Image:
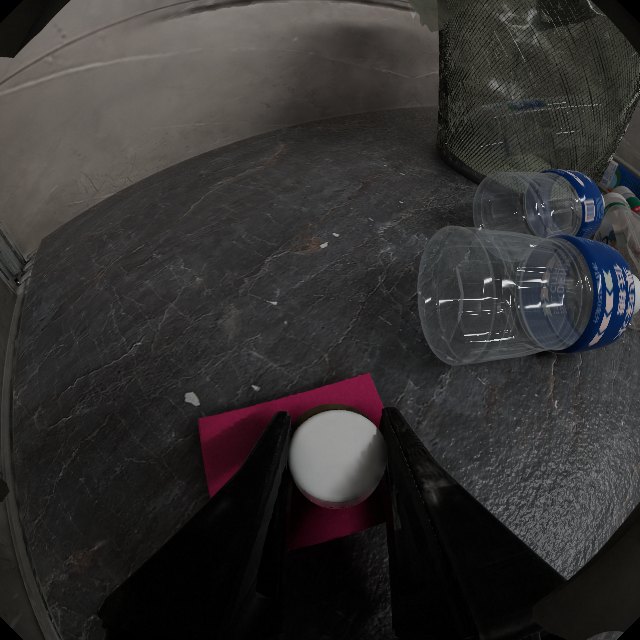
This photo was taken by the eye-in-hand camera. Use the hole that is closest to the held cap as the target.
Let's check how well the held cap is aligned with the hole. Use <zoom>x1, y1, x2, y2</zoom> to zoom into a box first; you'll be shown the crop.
<zoom>230, 330, 480, 580</zoom>
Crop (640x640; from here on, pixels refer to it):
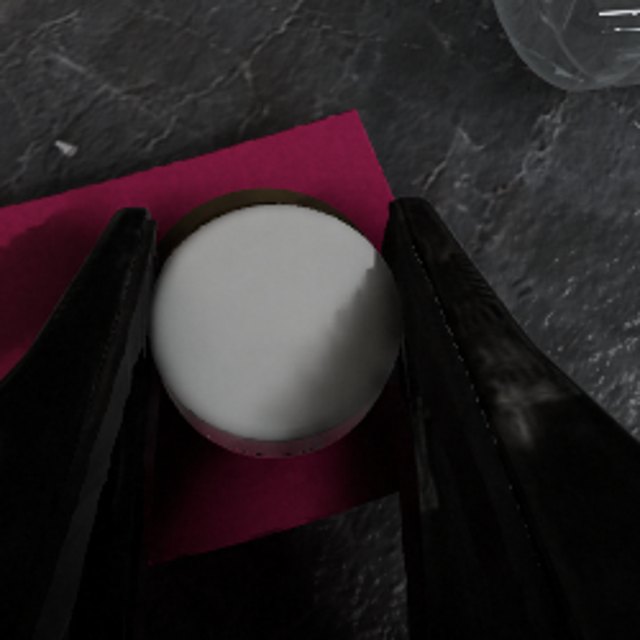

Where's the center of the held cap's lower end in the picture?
(274, 349)

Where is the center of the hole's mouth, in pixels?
(263, 303)

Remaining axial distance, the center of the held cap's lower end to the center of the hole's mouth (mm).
Can't tell exactly from nearly end-on: about 0 to 13 mm. A side view would help.

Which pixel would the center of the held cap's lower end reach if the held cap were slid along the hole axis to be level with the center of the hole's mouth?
(274, 357)

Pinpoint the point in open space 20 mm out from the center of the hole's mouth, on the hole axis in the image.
(262, 269)

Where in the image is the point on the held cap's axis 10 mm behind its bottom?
(275, 329)

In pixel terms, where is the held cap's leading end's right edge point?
(387, 343)

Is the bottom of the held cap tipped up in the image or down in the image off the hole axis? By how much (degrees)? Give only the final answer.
6 degrees down

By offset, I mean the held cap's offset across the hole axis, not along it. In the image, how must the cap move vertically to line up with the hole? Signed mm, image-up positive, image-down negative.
+8.1 mm

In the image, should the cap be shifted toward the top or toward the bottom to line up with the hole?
Toward the top

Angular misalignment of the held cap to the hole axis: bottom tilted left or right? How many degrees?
0 degrees

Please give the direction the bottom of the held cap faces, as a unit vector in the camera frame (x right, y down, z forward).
[0.04, 0.67, 0.74]

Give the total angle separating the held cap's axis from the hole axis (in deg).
6
